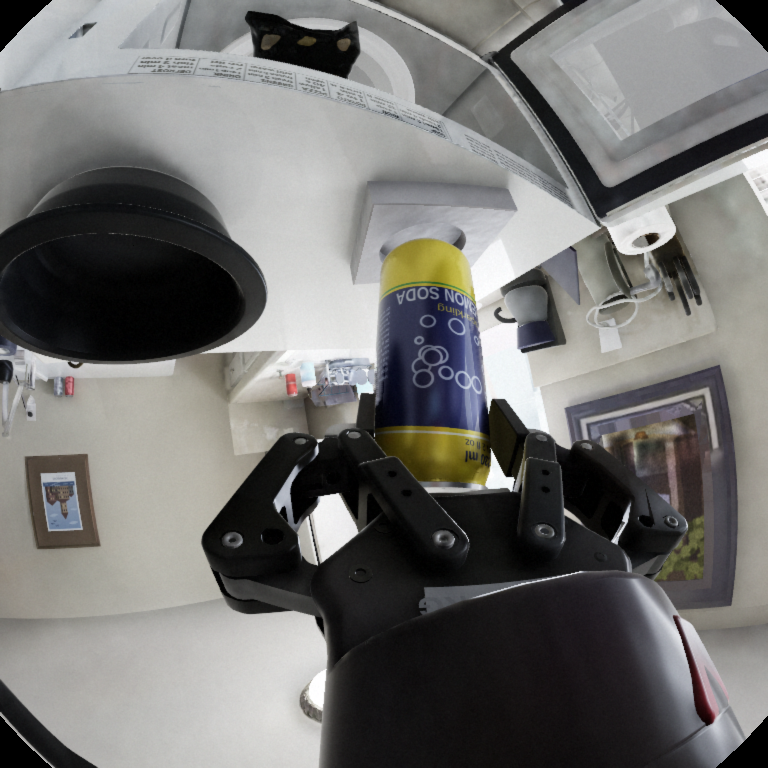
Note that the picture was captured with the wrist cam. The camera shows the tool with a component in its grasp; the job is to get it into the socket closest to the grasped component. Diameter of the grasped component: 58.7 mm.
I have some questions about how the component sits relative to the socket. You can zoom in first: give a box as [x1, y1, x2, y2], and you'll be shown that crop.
[200, 170, 650, 620]
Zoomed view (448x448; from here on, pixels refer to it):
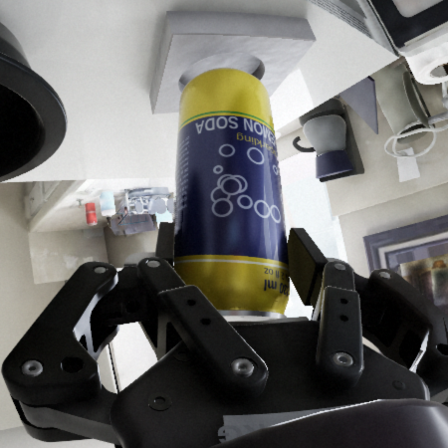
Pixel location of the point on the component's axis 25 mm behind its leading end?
(225, 123)
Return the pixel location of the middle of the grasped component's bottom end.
(224, 95)
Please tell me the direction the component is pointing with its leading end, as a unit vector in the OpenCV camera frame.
[0.04, -0.90, 0.44]
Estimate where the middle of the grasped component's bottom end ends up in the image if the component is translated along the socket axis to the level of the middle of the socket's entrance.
(218, 72)
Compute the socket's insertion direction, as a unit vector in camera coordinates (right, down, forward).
[-0.18, -0.97, 0.18]
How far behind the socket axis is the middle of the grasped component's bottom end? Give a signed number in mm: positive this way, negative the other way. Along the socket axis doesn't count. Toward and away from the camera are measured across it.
-9.7
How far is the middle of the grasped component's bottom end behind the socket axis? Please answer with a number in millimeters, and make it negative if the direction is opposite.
-9.7
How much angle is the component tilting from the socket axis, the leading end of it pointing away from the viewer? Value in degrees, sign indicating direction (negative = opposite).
18.0
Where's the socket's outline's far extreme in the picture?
(227, 98)
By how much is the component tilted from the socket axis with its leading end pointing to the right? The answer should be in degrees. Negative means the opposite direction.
8.2
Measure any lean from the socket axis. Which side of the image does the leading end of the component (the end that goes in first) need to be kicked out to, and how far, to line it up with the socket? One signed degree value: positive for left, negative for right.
8.2°
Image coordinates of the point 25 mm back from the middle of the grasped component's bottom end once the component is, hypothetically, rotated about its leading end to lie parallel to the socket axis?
(233, 128)
